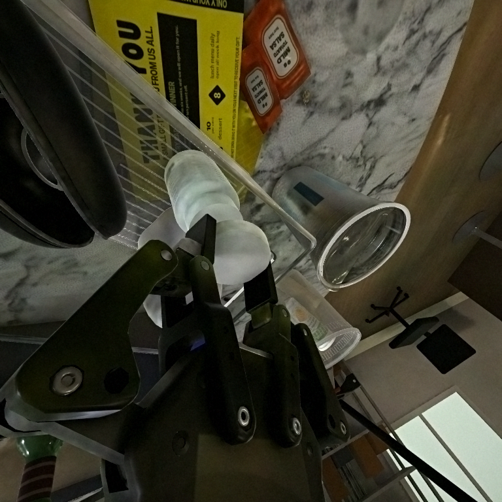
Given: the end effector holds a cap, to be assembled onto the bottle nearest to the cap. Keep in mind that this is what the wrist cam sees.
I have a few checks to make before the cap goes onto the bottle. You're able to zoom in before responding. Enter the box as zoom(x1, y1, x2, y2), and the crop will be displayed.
zoom(170, 160, 300, 290)
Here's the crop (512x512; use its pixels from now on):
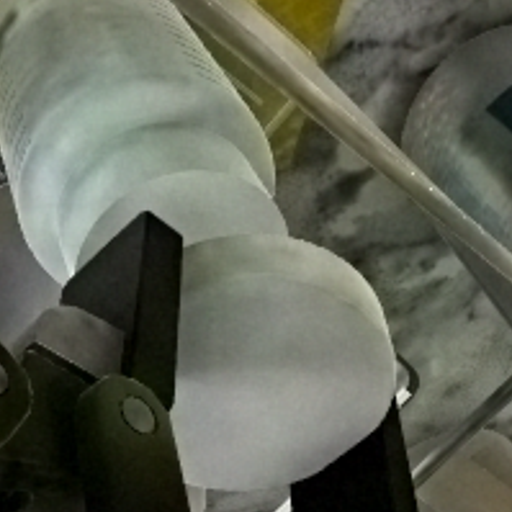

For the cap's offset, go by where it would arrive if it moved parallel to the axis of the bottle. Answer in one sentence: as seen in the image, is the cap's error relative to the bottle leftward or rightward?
Its error is rightward.

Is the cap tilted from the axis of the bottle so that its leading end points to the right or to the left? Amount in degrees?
Right, 14°

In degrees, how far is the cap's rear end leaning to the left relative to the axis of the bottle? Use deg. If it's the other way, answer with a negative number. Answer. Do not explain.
14
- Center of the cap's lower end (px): (246, 350)
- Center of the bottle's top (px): (186, 270)
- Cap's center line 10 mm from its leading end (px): (251, 391)
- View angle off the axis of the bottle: 38°
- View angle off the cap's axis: 41°
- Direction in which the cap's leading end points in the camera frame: [-0.13, -0.66, 0.74]
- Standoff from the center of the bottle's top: 25.9 mm
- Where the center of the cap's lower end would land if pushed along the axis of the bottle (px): (200, 264)
